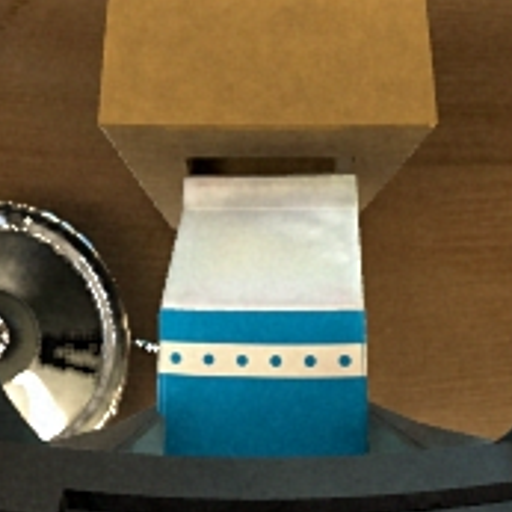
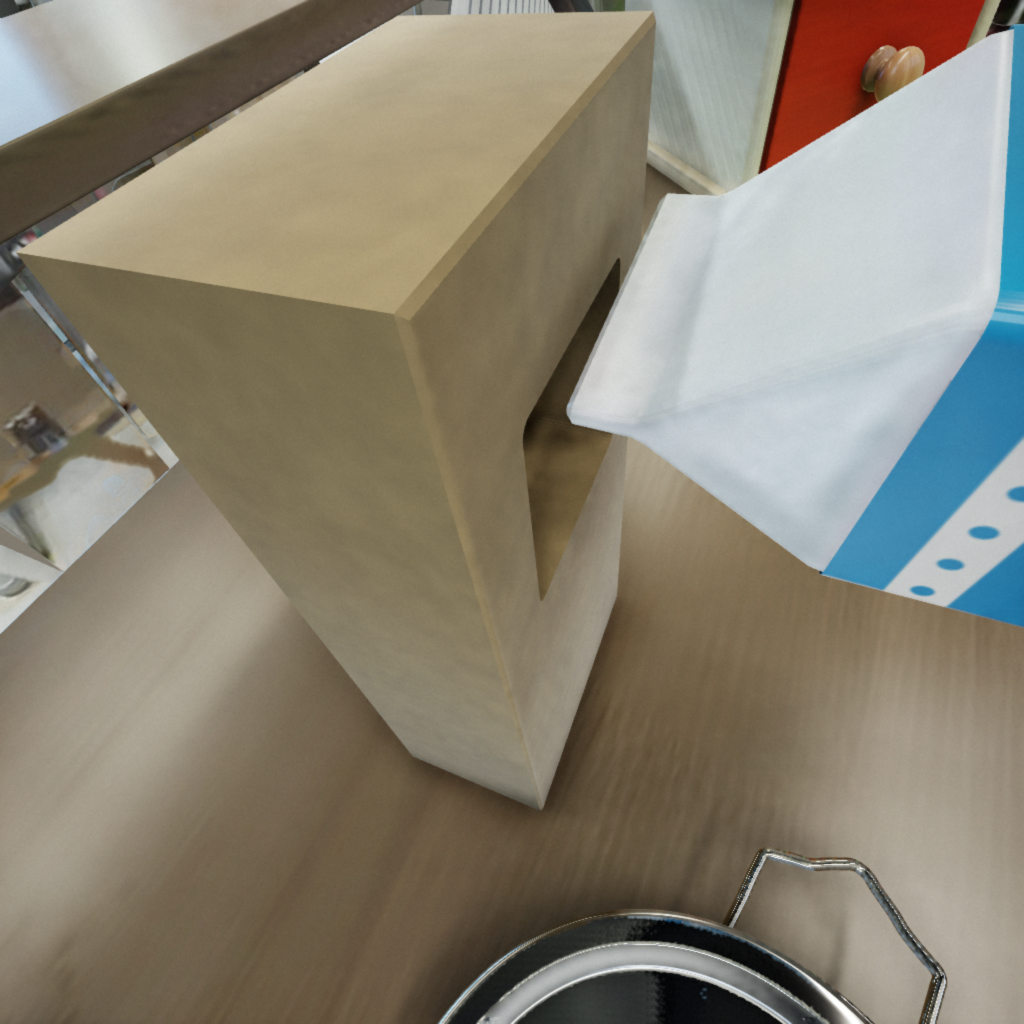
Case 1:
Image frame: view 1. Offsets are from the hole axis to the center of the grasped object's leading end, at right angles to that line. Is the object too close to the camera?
Yes.
